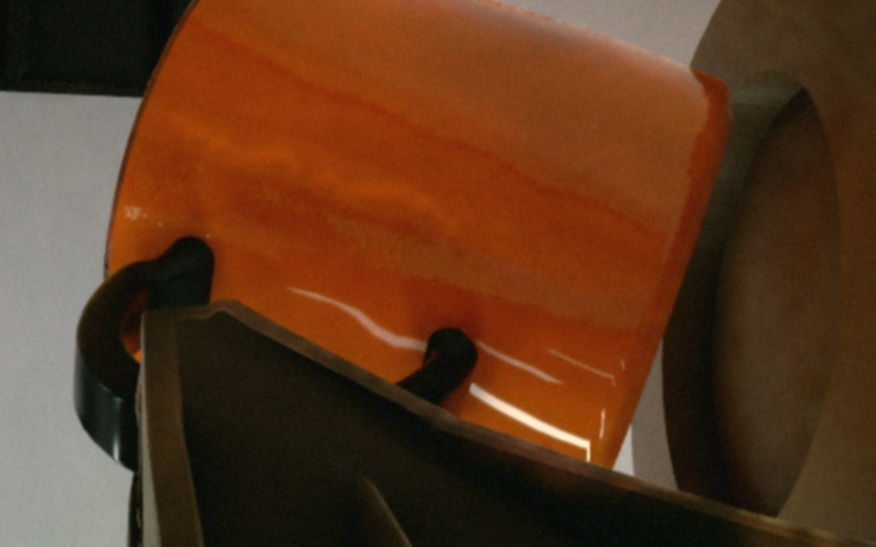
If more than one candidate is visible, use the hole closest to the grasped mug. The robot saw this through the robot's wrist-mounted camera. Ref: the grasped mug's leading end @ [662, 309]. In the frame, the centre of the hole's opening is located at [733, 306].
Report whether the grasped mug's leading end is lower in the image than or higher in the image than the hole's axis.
lower
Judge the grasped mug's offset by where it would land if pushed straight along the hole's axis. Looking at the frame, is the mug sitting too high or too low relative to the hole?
Too low
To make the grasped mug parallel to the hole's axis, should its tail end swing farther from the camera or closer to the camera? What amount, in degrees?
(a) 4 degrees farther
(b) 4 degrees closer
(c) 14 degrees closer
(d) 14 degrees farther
c
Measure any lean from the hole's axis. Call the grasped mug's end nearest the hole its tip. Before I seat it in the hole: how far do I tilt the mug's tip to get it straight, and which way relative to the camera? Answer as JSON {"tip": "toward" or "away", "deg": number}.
{"tip": "away", "deg": 14}
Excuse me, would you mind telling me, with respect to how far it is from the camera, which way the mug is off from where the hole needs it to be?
Too near the camera
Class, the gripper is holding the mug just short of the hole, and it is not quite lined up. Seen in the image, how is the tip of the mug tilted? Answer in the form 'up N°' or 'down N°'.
down 13°
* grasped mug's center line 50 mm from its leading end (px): [403, 220]
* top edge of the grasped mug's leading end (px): [736, 100]
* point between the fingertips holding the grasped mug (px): [249, 376]
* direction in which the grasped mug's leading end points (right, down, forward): [0.92, 0.32, -0.20]
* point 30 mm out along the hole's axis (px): [572, 289]
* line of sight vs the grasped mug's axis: 88 degrees
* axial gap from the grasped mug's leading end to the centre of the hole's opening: 14.4 mm
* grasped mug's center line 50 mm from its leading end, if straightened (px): [384, 279]
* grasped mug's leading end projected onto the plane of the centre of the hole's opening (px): [741, 318]
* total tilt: 19 degrees
